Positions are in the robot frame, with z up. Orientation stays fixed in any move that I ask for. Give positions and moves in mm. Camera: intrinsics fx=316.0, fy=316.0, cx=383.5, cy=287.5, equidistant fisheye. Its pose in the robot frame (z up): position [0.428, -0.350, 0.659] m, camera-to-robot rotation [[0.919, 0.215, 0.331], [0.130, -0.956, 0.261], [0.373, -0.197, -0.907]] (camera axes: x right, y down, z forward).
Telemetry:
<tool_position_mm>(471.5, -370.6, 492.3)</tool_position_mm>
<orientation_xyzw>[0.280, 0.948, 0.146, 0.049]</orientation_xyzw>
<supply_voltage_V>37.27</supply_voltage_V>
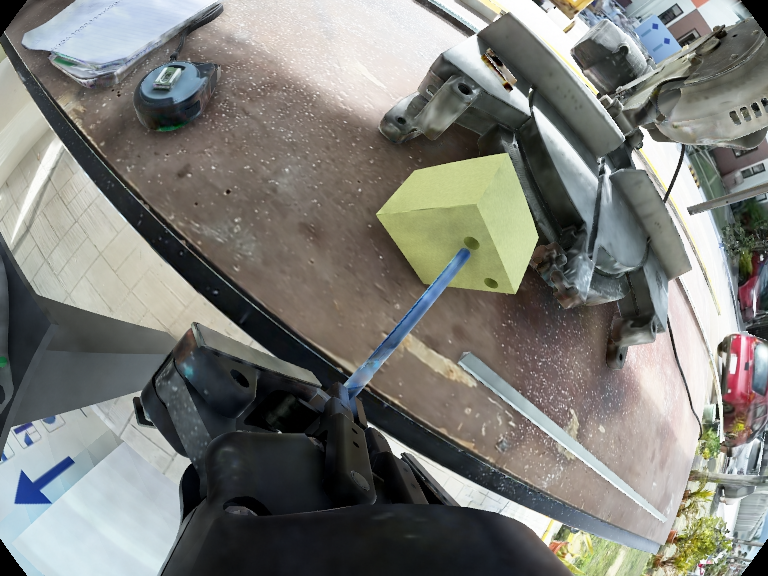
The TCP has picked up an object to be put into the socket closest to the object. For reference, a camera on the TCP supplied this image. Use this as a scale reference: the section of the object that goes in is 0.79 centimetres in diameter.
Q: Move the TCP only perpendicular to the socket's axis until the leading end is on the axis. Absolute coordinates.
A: (469.7, -369.7, 498.2)
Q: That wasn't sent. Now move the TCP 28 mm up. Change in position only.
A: (0.0, 0.0, 28.0)
